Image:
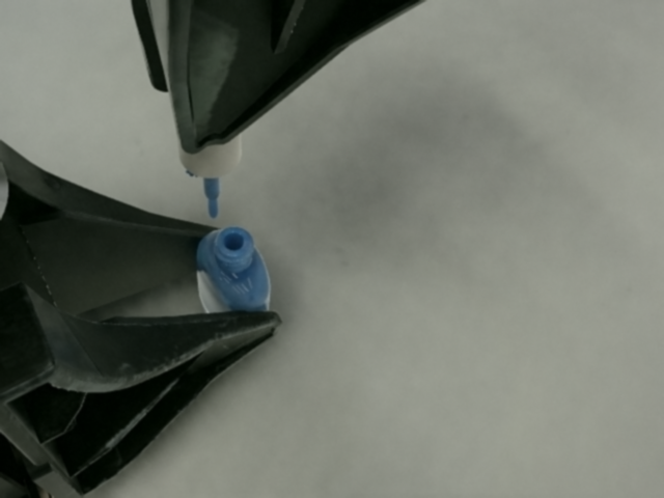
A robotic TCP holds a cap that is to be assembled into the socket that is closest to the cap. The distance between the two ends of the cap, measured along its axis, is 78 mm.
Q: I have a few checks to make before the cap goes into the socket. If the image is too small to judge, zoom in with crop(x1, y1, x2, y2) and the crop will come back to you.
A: crop(160, 150, 290, 280)
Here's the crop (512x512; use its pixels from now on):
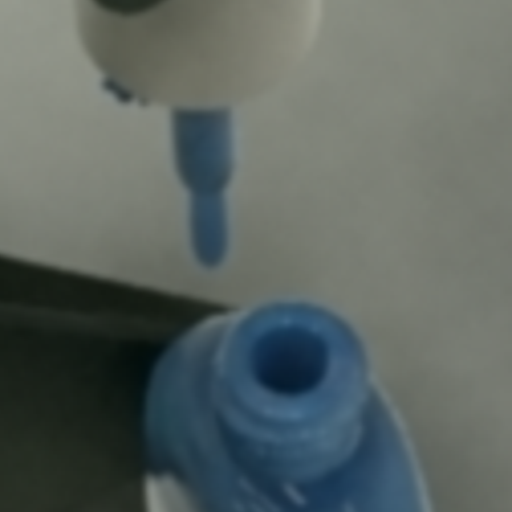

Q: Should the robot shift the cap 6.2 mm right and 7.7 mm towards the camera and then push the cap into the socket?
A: Yes. It's already straight, so go ahead.

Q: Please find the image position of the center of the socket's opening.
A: [289, 359]

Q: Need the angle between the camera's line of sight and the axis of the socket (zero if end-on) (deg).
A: 29°

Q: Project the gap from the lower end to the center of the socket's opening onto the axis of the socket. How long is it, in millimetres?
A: 2.1 mm

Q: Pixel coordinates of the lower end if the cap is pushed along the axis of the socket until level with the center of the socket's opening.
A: [211, 275]
